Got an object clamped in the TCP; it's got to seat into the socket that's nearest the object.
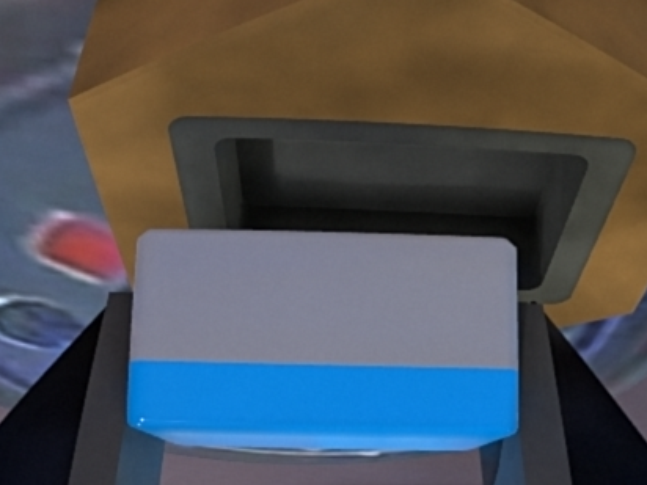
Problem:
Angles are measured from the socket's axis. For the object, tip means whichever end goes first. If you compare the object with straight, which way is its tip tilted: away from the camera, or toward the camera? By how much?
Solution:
Toward the camera, 17 degrees
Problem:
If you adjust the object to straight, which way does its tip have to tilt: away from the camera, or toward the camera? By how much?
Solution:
Away from the camera, 17 degrees
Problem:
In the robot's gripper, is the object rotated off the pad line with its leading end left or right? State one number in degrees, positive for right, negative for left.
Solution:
0
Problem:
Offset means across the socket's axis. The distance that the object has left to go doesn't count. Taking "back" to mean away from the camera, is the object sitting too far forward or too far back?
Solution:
too far forward
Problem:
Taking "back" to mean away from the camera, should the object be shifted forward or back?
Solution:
back
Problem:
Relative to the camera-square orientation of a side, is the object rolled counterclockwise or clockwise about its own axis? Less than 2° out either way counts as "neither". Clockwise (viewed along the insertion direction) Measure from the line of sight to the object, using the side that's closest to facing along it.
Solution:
neither
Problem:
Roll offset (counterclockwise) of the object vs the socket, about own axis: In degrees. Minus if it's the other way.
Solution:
-1
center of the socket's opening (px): (395, 221)
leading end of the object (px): (326, 263)
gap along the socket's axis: 11.8 mm
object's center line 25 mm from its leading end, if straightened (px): (318, 418)
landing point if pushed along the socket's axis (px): (330, 199)
